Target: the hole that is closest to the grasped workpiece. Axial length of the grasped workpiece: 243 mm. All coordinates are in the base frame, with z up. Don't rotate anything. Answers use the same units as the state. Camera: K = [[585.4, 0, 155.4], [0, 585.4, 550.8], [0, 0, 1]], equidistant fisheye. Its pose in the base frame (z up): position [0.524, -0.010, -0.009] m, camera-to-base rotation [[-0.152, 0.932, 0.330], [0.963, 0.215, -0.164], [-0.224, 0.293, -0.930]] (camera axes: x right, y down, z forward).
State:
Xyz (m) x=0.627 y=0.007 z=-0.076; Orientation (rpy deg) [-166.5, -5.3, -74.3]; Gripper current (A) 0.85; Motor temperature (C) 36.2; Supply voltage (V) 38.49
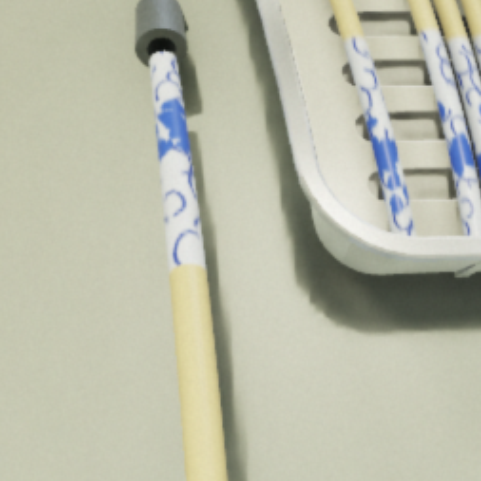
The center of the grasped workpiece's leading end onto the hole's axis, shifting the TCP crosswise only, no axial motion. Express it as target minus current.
x=0.000 y=0.000 z=0.000
